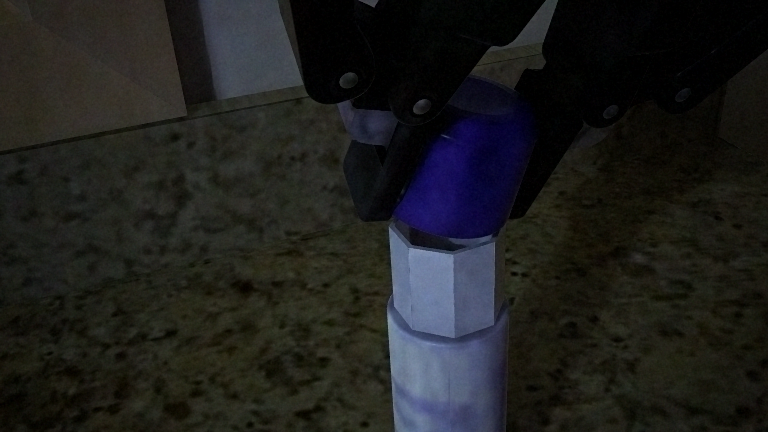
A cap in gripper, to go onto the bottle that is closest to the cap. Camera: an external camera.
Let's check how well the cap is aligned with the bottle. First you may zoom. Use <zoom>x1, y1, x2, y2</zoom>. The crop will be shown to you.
<zoom>310, 10, 610, 310</zoom>
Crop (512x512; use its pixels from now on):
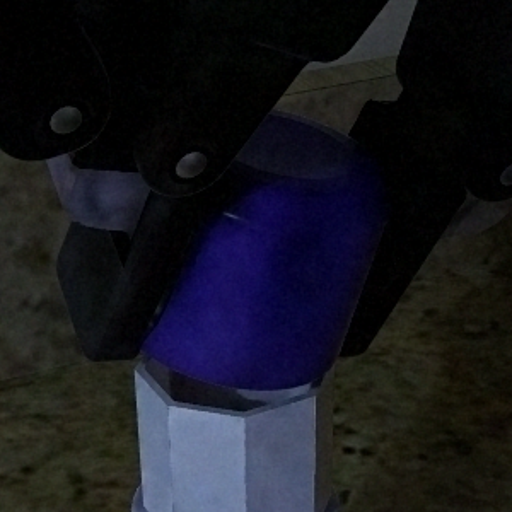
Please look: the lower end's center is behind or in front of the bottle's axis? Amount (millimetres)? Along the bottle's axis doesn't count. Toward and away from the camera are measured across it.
0.6 mm in front
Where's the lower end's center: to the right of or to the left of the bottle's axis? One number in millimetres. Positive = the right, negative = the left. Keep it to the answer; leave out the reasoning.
-1.5
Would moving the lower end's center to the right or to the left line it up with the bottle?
Right
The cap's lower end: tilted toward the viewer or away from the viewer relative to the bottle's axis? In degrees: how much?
0°
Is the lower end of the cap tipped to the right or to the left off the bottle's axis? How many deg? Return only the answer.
14° left
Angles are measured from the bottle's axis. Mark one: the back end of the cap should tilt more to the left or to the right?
left
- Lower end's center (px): (223, 329)
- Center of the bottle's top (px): (233, 362)
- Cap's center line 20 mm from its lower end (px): (254, 214)
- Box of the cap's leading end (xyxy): [110, 271, 336, 395]
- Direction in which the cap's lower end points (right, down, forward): [-0.19, 0.84, 0.51]
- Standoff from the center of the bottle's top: 6.4 mm
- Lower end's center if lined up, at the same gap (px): (232, 327)
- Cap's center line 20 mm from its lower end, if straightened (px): (220, 211)
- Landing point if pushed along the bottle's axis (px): (224, 364)
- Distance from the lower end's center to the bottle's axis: 1.6 mm
